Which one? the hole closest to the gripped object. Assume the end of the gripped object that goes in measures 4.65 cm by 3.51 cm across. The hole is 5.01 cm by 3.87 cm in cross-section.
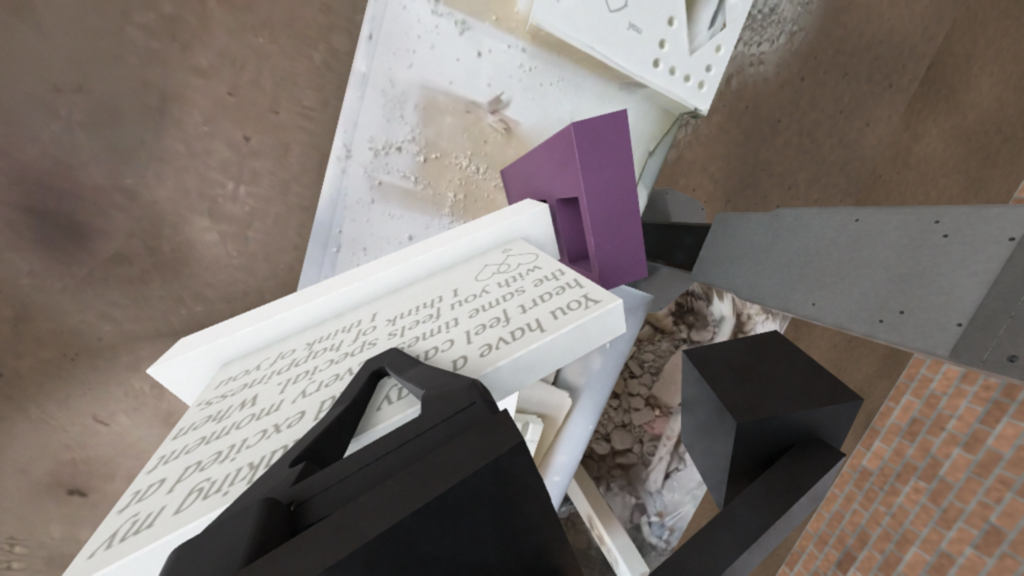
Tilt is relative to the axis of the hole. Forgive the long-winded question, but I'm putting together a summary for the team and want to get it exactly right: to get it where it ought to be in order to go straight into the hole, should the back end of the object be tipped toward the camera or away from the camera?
Away

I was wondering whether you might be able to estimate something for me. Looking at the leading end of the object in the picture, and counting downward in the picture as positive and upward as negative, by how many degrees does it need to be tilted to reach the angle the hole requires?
+6°

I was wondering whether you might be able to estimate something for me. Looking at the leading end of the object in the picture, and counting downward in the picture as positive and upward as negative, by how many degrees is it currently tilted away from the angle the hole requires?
-6°

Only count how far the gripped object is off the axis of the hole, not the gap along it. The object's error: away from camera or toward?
Toward the camera.

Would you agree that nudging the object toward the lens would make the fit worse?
Yes

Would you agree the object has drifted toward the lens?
Yes

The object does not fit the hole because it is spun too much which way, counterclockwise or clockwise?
clockwise

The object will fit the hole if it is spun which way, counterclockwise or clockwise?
counterclockwise
